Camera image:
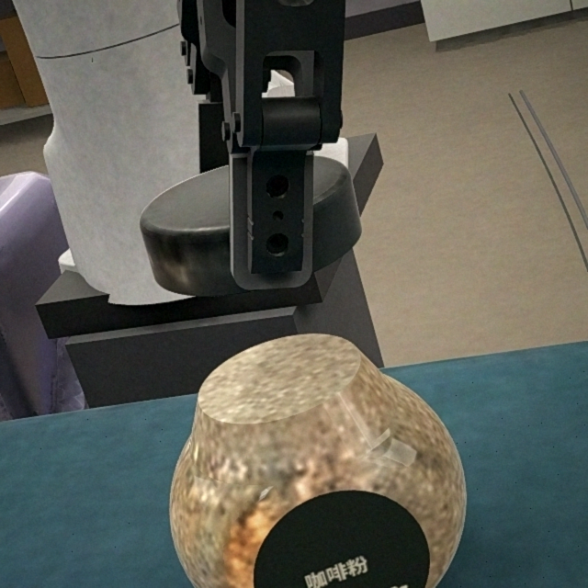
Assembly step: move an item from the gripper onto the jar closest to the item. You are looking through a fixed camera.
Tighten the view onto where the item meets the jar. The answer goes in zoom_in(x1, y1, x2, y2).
zoom_in(150, 140, 490, 480)
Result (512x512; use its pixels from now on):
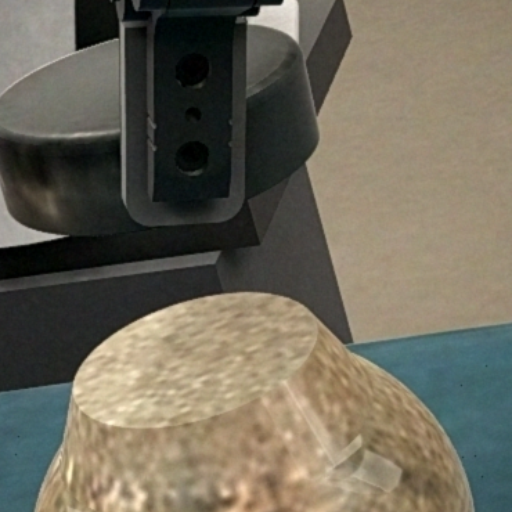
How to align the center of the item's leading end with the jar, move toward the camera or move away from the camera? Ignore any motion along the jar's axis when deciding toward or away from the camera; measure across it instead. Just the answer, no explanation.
Toward
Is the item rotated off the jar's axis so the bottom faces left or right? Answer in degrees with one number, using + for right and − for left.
-3
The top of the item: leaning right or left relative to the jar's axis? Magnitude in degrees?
Right, 3°
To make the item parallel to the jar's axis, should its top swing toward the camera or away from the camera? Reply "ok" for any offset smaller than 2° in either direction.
ok
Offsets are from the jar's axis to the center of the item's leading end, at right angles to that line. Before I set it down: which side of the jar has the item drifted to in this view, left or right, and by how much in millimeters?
Right, 5.3 millimeters
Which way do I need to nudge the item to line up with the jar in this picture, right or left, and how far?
Left, 5.3 mm
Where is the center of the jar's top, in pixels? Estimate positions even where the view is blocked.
(194, 356)
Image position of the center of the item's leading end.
(162, 165)
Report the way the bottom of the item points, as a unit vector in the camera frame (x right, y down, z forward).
[0.21, 0.90, 0.39]
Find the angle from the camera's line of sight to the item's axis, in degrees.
70°
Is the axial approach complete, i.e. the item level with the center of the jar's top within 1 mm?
No
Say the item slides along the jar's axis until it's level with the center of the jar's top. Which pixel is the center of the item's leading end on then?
(217, 346)
